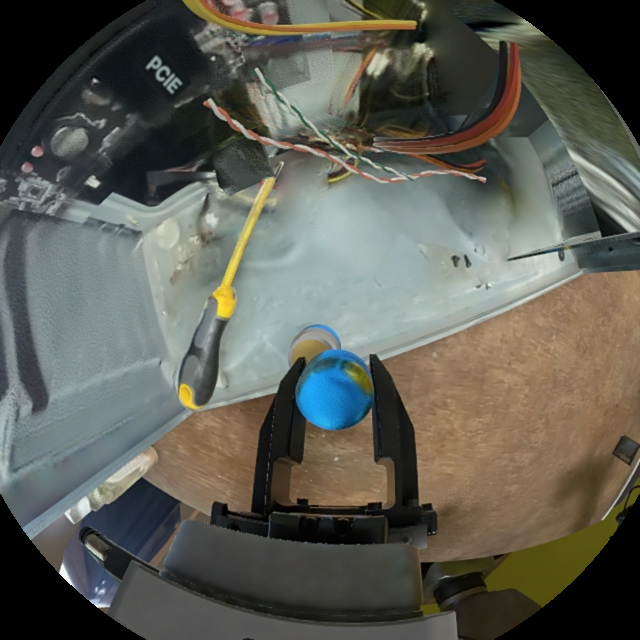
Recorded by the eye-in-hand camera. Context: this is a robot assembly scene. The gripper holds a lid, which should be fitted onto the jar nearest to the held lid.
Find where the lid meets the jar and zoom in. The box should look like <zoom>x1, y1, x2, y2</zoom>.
<zoom>250, 280, 430, 460</zoom>
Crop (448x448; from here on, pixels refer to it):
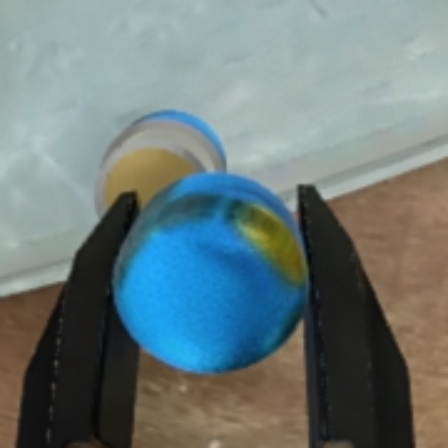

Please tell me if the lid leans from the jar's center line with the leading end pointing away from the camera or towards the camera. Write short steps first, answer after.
If it were straight, the lid would be seen about 19° from end-on
It's seen about 23° from end-on
Its back end leans 23 - 19 = 4° away from the camera, so its leading end points towards the camera
So: towards

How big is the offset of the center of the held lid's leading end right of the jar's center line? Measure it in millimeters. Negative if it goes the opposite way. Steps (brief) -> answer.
Leading end at (215, 253), jar at (153, 198)
Gap along the axis ≈ 18.8 mm
Pushed straight on, it lands at (218, 226)
Its miss has a component of 70.0 px right
Scale that way ≈ 4.52 px/mm
Offset = 70.0 / 4.52 = 15.5 mm
So: 15.5

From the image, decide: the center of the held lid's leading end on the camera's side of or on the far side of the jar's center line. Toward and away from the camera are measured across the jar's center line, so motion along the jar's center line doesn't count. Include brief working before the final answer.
Leading end at (215, 253), jar at (153, 198)
Gap along the axis ≈ 18.8 mm
Pushed straight on, it lands at (218, 226)
Its miss has a component of 9.0 px away from the camera
Scale that way ≈ 4.32 px/mm
Offset = 9.0 / 4.32 = 2.1 mm
So: far side

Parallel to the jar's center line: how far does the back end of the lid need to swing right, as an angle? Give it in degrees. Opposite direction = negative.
1

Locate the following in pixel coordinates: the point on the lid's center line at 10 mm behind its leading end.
(212, 275)

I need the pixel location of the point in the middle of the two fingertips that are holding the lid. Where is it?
(217, 192)

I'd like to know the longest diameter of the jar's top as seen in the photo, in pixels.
122

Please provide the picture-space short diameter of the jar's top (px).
115

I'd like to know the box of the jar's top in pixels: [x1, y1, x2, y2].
[93, 139, 213, 255]

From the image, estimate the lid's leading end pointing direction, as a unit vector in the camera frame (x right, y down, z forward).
[0.12, -0.15, 0.98]

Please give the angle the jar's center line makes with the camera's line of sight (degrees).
16
